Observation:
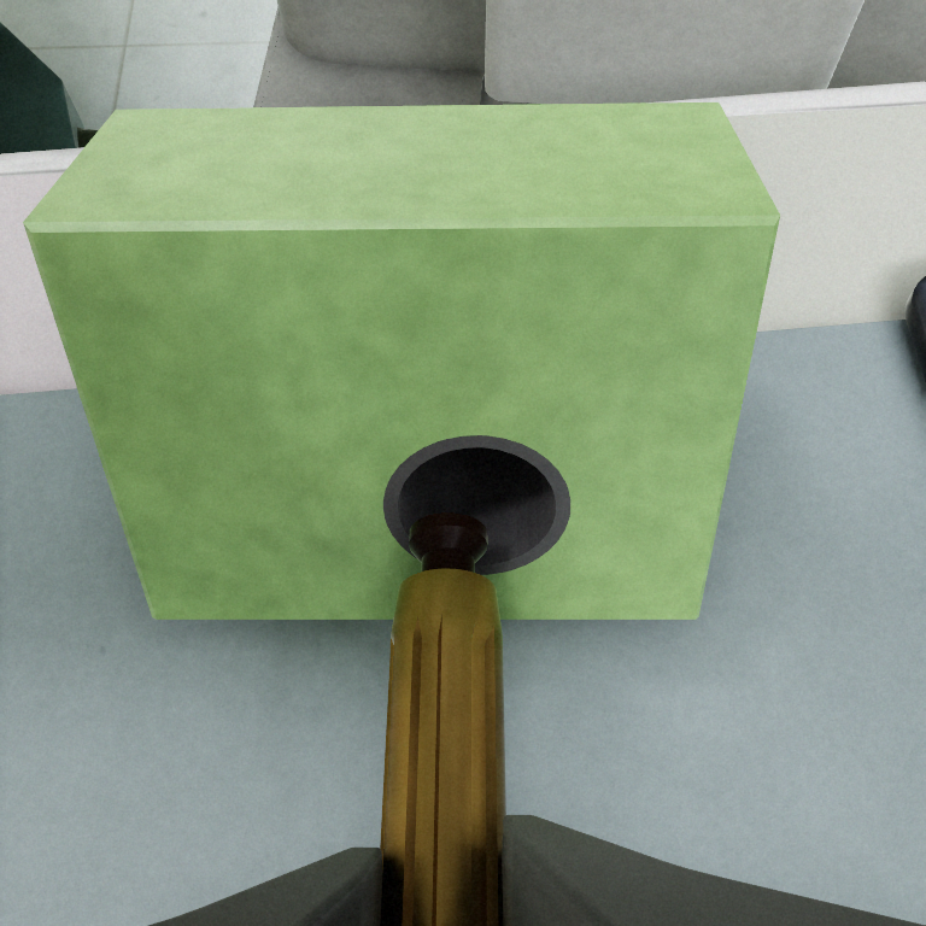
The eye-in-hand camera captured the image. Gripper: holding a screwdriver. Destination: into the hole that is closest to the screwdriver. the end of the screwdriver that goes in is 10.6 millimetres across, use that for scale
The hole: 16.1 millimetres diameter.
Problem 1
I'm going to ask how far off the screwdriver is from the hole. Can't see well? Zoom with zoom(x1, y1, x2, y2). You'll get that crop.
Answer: zoom(90, 340, 620, 870)
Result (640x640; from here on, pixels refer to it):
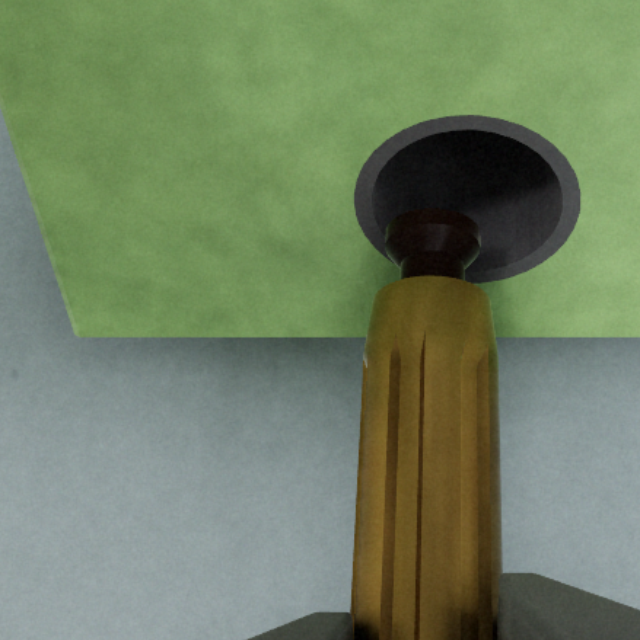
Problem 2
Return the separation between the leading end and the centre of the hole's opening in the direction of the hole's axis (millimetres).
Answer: 1.4 mm
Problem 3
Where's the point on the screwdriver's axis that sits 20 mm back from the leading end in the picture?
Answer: (429, 460)
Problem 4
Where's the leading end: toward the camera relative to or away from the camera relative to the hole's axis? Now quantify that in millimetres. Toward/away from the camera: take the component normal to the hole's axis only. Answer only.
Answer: away, 1.8 mm
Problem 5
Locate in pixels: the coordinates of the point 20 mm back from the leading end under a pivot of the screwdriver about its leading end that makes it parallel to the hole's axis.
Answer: (425, 423)
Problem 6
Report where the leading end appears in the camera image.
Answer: (432, 230)
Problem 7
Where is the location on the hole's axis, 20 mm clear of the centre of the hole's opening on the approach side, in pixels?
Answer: (466, 393)
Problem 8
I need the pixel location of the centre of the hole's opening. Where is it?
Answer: (467, 204)
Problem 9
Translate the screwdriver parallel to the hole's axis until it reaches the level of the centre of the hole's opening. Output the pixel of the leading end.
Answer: (433, 219)
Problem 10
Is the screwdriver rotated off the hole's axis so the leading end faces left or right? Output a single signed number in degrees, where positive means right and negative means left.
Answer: -1
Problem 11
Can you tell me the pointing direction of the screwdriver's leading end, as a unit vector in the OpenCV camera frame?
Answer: [0.01, -0.82, 0.58]
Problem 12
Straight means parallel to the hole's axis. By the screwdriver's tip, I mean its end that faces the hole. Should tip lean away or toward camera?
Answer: away
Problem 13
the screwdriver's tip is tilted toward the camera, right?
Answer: yes
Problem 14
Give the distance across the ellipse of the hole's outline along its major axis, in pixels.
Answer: 191 px
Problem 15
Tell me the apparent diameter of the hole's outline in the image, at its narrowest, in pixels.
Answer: 141 px
